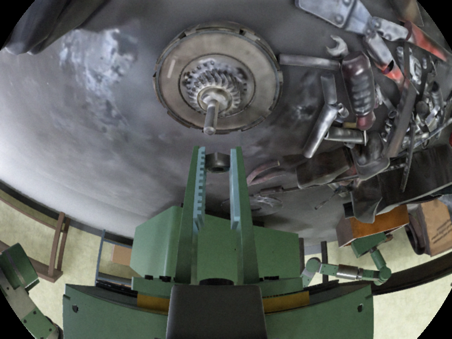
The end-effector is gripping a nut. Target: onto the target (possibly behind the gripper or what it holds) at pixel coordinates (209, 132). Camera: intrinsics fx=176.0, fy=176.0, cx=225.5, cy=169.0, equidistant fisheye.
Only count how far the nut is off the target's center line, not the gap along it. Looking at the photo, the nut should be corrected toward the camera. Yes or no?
Yes

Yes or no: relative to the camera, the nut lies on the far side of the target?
Yes

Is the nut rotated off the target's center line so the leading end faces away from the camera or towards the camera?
towards

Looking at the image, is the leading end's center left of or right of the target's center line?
right

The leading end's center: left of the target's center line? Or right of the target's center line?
right

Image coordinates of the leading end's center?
(217, 158)

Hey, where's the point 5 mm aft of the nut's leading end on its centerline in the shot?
(217, 165)

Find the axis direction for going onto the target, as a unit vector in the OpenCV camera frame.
[0.05, -0.86, 0.51]

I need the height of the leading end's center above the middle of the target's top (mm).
20.7 mm

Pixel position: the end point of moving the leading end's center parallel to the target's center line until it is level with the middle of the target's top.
(219, 135)

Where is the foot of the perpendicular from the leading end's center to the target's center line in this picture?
(205, 155)
